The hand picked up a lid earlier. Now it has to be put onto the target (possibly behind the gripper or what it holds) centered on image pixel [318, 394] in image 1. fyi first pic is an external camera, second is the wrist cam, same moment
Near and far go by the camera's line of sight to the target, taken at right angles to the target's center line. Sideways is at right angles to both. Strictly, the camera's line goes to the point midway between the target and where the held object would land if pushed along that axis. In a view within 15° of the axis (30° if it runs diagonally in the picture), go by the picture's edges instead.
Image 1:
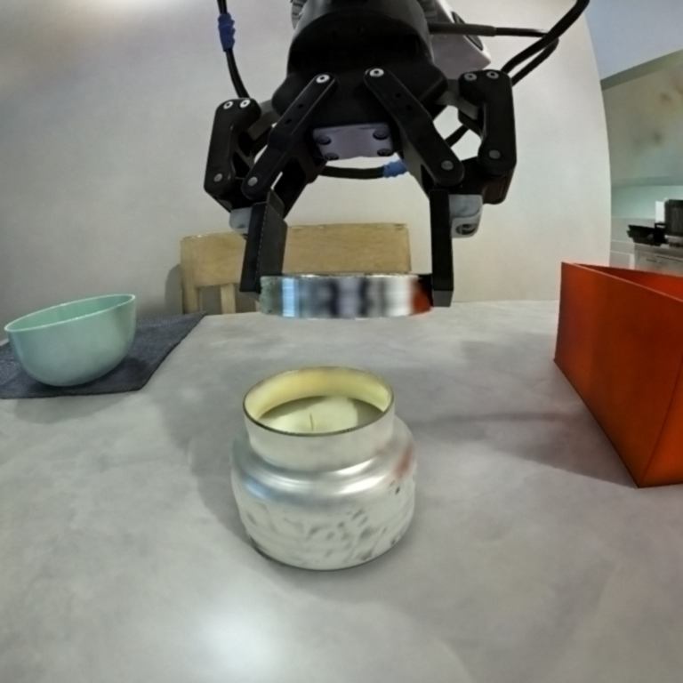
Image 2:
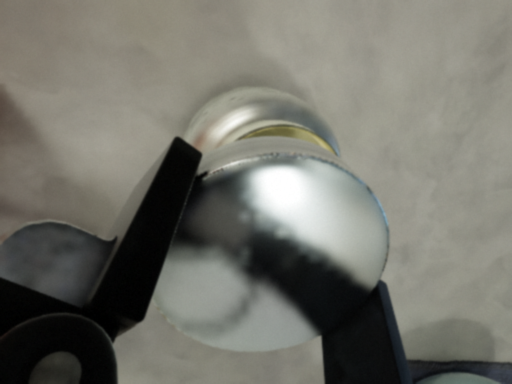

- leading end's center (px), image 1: (346, 307)
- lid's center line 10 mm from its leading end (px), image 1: (345, 280)
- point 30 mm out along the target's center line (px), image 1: (313, 319)
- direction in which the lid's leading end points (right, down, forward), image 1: [0.02, 0.98, 0.21]
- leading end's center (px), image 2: (264, 241)
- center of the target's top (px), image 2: (277, 198)
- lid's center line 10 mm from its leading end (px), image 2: (270, 264)
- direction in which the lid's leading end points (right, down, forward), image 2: [-0.14, -0.44, 0.89]
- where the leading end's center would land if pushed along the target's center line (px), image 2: (246, 198)
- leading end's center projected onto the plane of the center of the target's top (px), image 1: (349, 388)

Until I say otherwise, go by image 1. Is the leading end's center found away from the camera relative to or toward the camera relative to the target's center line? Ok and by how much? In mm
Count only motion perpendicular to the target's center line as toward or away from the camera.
away, 4 mm

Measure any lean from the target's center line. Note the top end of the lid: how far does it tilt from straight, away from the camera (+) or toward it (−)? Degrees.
5°

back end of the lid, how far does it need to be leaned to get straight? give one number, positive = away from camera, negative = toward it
-5°

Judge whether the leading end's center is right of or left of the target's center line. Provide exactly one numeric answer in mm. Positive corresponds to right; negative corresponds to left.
12

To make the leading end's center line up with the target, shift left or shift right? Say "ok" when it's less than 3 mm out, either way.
left

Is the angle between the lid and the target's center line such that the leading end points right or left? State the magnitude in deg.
left, 1°
